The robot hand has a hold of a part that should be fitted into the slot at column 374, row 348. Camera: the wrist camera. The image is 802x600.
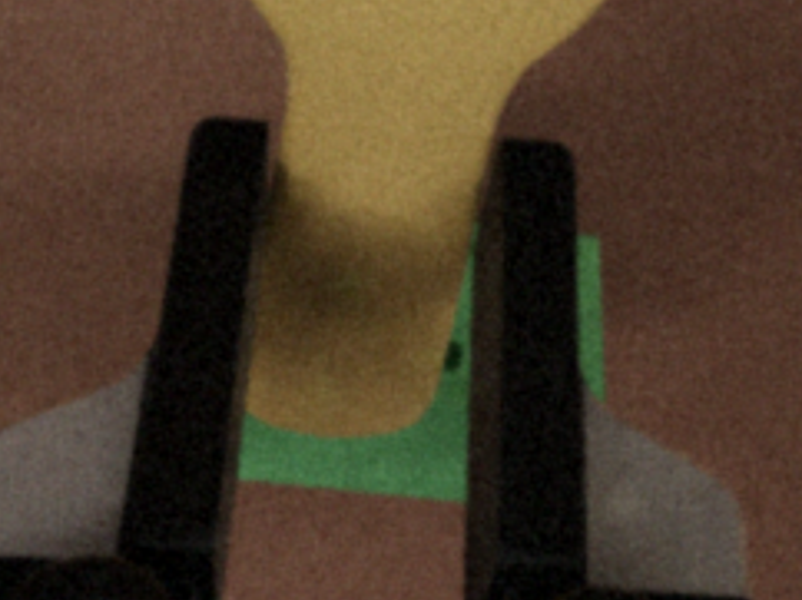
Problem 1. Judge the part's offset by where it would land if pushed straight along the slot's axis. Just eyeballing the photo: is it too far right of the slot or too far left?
It's too far left.

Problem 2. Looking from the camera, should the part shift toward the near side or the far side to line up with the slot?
Far side

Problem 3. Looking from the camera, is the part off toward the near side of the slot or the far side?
Near side

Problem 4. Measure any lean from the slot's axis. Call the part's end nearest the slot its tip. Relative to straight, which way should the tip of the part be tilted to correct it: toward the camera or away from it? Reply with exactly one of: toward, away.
toward
